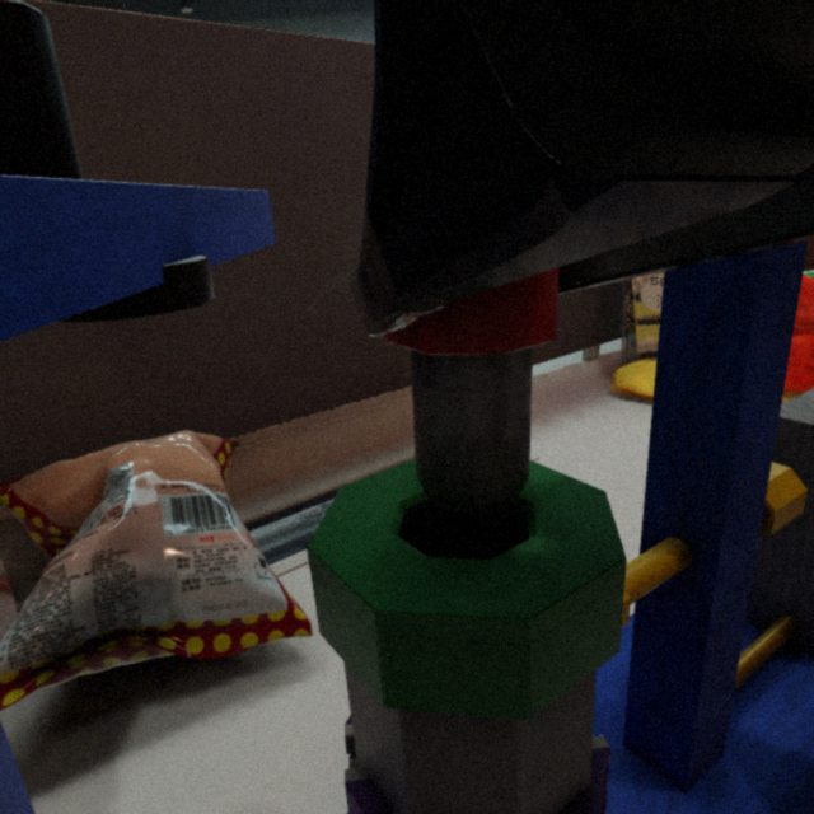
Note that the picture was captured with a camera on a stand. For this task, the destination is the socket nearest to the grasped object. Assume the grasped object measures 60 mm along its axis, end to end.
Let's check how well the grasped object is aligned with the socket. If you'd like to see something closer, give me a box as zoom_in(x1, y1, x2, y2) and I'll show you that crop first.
zoom_in(220, 210, 590, 580)
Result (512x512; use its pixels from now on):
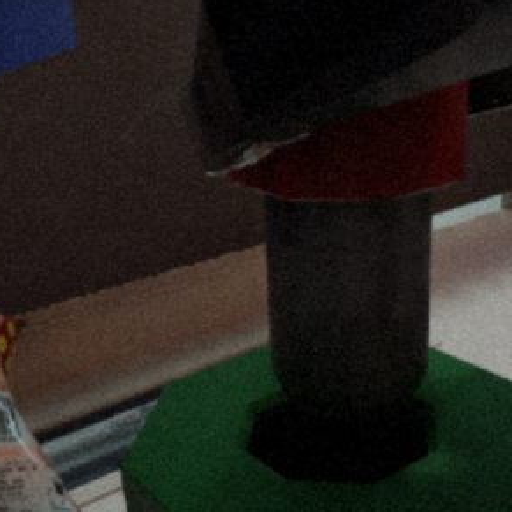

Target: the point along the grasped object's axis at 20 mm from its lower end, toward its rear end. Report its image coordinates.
(347, 274)

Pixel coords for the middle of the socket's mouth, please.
(335, 427)

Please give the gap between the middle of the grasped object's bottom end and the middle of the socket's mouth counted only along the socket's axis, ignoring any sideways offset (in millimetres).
2

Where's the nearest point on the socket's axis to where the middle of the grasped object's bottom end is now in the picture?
(335, 414)

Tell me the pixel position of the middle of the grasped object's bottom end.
(349, 389)

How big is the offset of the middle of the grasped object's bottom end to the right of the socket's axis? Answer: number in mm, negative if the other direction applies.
2

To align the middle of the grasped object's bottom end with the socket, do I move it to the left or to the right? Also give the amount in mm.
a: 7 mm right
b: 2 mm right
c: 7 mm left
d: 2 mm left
d

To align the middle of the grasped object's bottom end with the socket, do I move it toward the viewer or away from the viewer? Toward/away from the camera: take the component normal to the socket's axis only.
Toward

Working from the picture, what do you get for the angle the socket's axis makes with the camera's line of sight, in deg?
60

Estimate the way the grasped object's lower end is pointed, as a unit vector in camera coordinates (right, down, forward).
[0.05, 0.94, 0.35]

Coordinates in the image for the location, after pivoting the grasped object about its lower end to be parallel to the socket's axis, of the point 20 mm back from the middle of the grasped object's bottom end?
(346, 273)

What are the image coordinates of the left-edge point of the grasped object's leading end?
(281, 389)

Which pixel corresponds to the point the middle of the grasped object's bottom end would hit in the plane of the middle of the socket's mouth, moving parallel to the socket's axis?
(349, 401)
